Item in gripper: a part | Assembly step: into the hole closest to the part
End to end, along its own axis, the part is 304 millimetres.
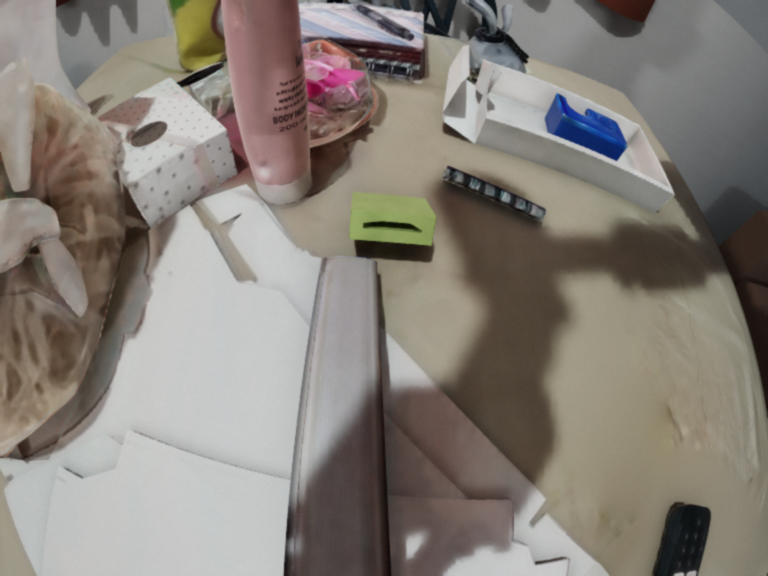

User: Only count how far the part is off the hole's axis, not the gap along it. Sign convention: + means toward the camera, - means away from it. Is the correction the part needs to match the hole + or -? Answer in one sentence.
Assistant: The correction is +.

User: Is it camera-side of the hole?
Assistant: No.

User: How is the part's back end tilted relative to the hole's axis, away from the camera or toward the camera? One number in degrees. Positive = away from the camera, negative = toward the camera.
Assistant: 9.1

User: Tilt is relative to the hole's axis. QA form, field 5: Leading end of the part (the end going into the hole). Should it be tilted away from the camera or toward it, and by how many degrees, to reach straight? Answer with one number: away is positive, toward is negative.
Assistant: 9.1°

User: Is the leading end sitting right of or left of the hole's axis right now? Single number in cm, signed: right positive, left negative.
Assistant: -2.52

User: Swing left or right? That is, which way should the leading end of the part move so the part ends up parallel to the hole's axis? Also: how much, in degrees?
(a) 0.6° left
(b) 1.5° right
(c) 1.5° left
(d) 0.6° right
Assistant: c

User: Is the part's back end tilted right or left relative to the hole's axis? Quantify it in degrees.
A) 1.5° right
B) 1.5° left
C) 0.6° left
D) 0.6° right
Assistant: B
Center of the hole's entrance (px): (393, 226)
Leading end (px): (349, 258)
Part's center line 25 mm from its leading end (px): (347, 287)
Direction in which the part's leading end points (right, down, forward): [-0.04, -0.64, 0.77]
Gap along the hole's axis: 0.36 cm
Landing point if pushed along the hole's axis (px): (349, 256)
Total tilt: 9.2°
